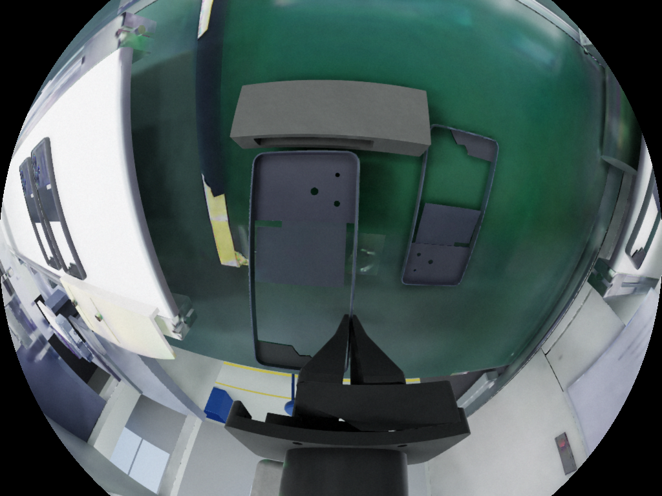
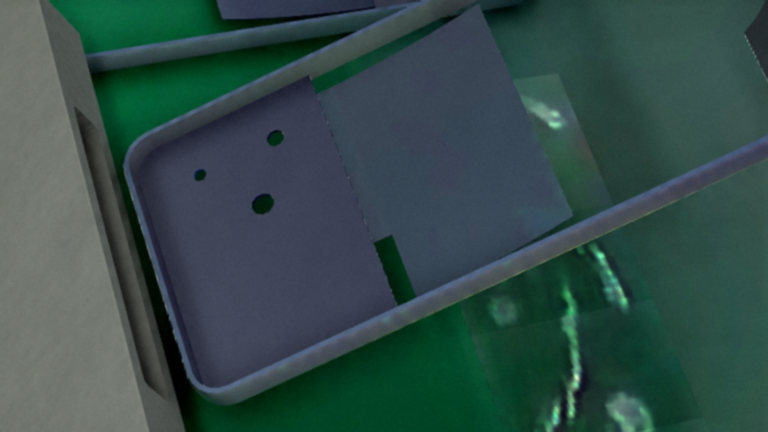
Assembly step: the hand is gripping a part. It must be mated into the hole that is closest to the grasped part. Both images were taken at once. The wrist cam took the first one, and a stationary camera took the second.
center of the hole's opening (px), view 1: (312, 141)
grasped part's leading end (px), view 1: (305, 151)
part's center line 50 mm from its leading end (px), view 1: (301, 221)
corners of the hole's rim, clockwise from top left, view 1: (252, 138), (374, 140), (372, 148), (258, 145)
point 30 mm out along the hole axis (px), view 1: (308, 182)
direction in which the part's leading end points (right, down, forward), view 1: [0.04, -1.00, -0.08]
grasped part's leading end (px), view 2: (158, 277)
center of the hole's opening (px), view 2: (119, 248)
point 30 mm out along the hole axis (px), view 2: (232, 193)
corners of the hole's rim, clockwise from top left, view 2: (72, 103), (97, 128), (170, 404), (144, 382)
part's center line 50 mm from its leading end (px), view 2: (349, 186)
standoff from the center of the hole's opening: 4.2 mm
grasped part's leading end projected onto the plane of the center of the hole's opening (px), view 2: (143, 285)
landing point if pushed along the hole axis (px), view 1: (306, 146)
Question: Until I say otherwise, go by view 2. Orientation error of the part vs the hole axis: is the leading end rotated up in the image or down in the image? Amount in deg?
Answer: up, 0.4°
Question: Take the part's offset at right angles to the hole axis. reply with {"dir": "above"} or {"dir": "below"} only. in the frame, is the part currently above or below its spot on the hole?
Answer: {"dir": "below"}
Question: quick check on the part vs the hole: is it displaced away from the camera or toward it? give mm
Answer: away from the camera, 4.1 mm
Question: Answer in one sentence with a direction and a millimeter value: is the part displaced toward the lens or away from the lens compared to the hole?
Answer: It is displaced 4.1 mm away from the lens.
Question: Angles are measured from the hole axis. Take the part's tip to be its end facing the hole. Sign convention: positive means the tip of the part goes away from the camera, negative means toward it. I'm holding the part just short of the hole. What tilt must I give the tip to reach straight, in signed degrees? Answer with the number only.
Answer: 2.9
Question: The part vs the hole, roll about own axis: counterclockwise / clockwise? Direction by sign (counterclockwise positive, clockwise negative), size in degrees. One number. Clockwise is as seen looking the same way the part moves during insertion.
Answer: 0.9
